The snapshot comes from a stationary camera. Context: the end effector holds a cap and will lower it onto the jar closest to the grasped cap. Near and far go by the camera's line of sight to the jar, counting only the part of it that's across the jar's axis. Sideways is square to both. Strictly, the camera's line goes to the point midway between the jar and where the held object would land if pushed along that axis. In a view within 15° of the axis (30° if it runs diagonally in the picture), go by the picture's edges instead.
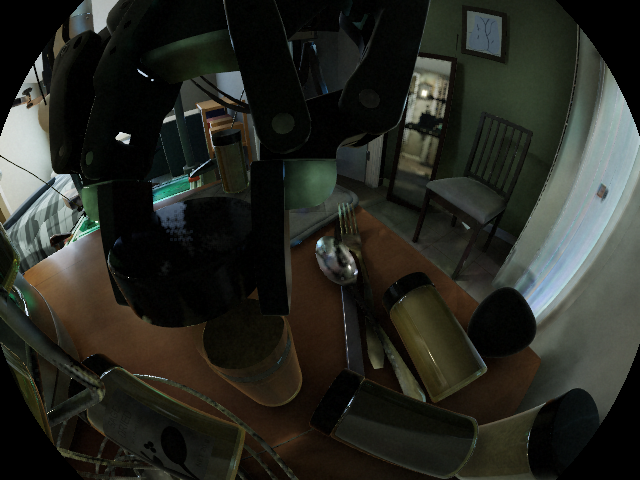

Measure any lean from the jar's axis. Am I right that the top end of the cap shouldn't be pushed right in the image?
Yes
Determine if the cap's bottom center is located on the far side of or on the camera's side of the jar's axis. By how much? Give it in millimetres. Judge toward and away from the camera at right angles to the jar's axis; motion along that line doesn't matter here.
Camera's side, 0.4 mm
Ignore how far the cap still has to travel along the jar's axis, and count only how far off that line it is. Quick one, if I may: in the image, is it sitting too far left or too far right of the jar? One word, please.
left
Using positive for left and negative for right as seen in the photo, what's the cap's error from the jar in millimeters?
+3.5 mm
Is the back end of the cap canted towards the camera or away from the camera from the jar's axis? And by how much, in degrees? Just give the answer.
Away, 7.5°
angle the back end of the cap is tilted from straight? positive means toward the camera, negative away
-7.5°
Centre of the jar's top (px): (241, 332)
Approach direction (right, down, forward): [0.00, 0.75, 0.66]
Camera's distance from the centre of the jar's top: 10.5 cm
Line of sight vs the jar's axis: 30.7°
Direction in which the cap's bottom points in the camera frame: [-0.01, 0.86, 0.52]
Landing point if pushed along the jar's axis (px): (235, 337)
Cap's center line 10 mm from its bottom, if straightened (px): (180, 242)
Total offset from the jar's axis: 3.5 mm
